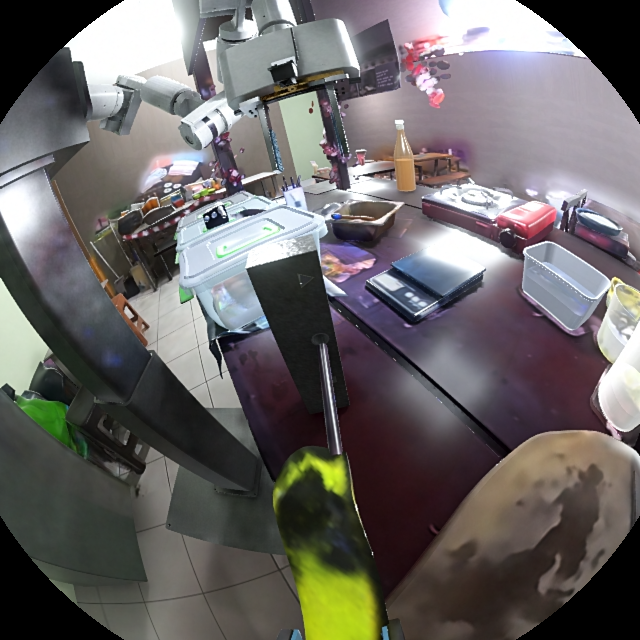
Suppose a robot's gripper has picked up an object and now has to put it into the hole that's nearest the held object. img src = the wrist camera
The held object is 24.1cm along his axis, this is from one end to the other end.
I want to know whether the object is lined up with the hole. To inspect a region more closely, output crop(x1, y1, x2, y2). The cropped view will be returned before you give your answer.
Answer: crop(260, 300, 360, 400)
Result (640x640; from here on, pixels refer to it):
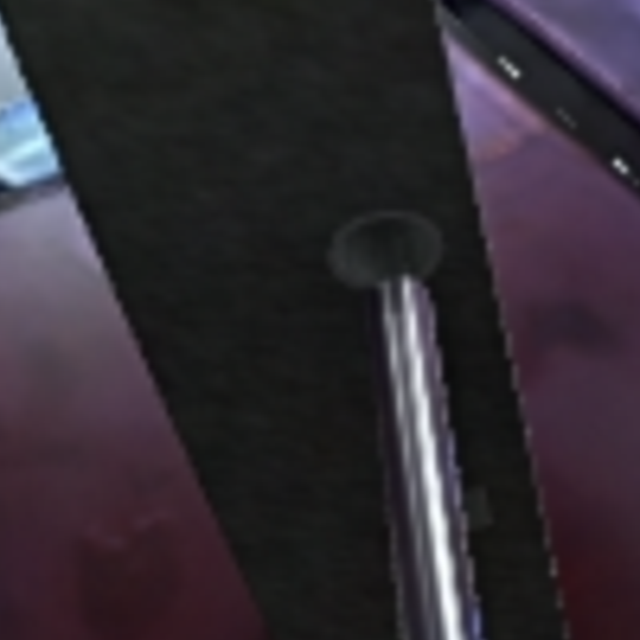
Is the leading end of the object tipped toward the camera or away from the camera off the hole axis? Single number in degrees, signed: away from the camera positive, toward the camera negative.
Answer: 3
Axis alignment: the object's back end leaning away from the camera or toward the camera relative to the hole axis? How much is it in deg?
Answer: toward, 3°
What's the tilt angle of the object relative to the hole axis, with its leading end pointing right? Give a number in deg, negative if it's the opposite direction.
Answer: 1
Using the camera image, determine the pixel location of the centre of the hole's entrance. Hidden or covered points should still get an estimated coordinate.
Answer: [386, 252]
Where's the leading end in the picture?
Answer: [397, 300]
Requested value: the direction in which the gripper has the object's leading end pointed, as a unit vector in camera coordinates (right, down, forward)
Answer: [-0.11, -0.60, 0.79]
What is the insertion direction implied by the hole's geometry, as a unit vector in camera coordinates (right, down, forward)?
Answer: [-0.14, -0.63, 0.77]
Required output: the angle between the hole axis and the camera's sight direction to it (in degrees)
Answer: 44°
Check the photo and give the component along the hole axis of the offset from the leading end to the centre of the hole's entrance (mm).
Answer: 6.7 mm
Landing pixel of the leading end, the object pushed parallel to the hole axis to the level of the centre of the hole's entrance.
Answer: [389, 263]
